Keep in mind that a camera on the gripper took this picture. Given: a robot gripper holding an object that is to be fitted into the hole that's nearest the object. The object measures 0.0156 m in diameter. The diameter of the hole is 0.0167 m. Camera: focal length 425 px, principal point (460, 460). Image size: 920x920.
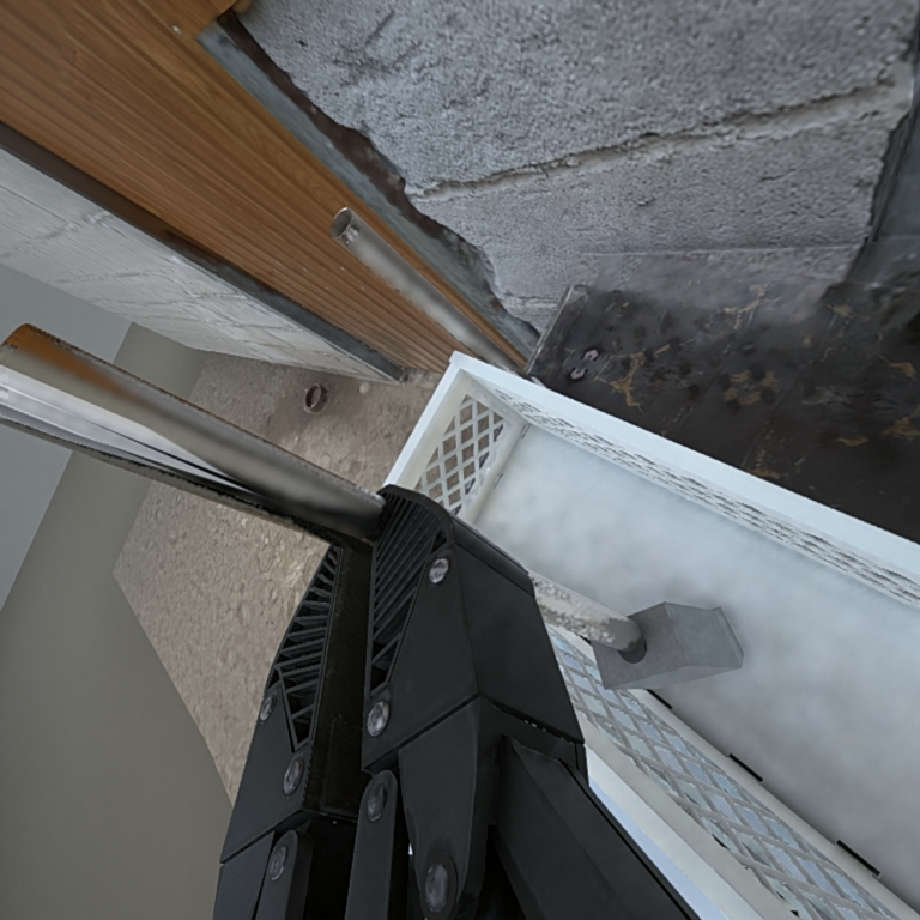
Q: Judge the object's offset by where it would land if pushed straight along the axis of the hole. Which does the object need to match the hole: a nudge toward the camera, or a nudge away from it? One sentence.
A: It needs a nudge toward the camera.
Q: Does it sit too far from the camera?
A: Yes.
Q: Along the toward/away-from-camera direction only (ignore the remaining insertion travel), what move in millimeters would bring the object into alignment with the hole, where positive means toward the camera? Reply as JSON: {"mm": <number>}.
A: {"mm": 1.1}
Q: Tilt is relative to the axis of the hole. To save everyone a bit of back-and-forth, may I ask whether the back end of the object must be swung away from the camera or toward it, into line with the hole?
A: Away
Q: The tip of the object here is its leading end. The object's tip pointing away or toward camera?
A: away
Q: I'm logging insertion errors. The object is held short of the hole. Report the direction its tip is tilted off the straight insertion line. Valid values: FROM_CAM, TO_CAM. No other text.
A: FROM_CAM
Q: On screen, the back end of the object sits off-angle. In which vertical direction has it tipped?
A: Up
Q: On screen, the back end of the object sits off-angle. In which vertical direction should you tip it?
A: Down
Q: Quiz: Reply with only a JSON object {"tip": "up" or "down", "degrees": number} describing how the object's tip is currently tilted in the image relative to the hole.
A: {"tip": "down", "degrees": 7}
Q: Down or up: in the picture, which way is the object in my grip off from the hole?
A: up
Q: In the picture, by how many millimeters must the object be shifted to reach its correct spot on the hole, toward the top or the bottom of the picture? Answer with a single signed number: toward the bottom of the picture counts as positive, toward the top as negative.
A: +4.6 mm
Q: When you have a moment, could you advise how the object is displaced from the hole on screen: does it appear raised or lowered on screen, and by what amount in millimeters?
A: Raised, 4.6 mm
